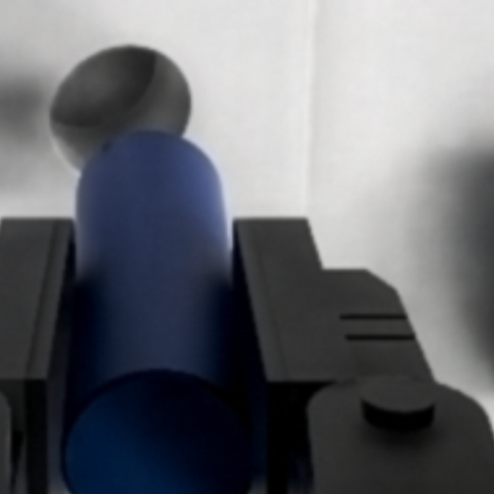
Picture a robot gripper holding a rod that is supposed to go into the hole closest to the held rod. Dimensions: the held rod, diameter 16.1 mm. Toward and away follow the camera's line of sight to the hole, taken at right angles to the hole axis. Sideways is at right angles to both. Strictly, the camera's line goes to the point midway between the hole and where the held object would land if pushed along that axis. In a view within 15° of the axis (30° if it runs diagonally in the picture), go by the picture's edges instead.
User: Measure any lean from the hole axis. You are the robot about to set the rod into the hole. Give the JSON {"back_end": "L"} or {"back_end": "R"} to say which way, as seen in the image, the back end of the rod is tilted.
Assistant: {"back_end": "L"}
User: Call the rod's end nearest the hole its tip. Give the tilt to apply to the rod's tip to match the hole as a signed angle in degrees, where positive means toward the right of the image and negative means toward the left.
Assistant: -12.0°
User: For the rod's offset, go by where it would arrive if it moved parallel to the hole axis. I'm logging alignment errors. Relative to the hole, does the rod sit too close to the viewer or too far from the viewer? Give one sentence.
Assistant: It sits too far from the viewer.
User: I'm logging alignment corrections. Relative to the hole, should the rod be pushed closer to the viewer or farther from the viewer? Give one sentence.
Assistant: It should be pushed closer to the viewer.
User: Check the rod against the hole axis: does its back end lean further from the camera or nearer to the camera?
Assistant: Nearer
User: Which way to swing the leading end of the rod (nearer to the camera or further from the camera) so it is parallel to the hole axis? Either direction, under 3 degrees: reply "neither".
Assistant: Nearer
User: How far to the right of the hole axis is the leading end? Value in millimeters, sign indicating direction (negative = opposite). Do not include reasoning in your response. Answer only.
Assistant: -2.1
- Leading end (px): (149, 196)
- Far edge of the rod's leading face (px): (182, 256)
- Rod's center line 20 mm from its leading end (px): (152, 285)
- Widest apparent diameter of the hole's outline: 146 px
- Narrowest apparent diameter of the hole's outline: 126 px
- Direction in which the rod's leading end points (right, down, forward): [0.03, -0.28, 0.96]
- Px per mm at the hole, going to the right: 8.7
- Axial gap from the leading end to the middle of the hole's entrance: 12.1 mm
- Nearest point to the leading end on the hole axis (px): (151, 161)
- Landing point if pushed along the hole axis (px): (119, 146)
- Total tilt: 16.4 degrees
